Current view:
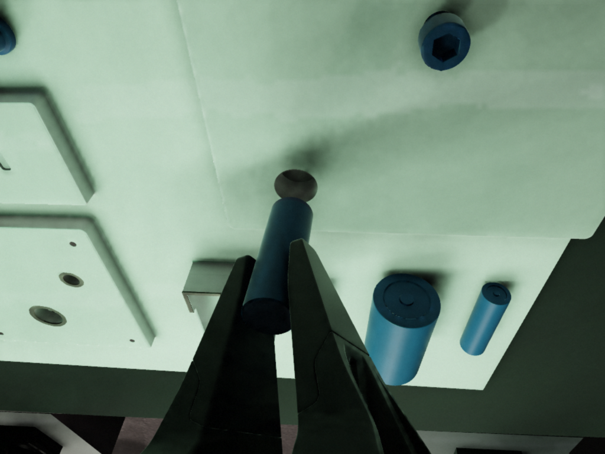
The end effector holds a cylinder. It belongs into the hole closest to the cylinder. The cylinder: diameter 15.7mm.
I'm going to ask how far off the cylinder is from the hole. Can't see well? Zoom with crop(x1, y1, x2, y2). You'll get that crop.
crop(140, 120, 360, 340)
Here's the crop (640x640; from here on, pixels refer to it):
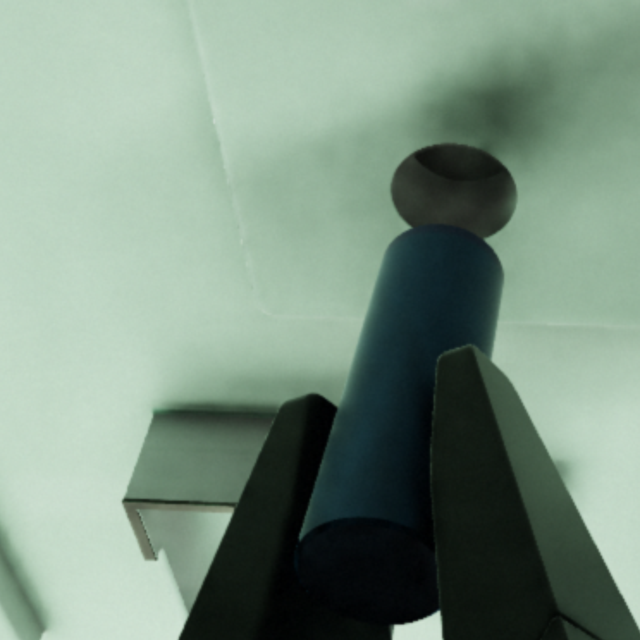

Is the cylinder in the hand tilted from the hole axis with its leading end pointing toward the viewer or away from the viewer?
Away

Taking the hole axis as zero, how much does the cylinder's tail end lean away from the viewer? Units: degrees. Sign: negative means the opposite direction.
-6
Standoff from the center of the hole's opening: 13.4 mm
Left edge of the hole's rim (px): [391, 185]
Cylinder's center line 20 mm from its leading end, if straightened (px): [425, 390]
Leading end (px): [442, 273]
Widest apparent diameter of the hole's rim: 126 px
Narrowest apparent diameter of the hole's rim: 97 px

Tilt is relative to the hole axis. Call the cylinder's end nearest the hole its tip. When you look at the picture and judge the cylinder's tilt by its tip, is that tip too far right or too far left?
The tip is too far right.
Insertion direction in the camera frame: [0.08, -0.70, 0.71]
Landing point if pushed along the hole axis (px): [452, 205]
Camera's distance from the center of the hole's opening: 16.4 cm
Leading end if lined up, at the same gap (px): [444, 262]

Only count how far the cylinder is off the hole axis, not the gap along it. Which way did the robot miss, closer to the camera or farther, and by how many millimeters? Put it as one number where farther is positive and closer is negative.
+1.8 mm

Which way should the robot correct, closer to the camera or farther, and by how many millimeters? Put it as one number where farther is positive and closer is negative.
-1.8 mm
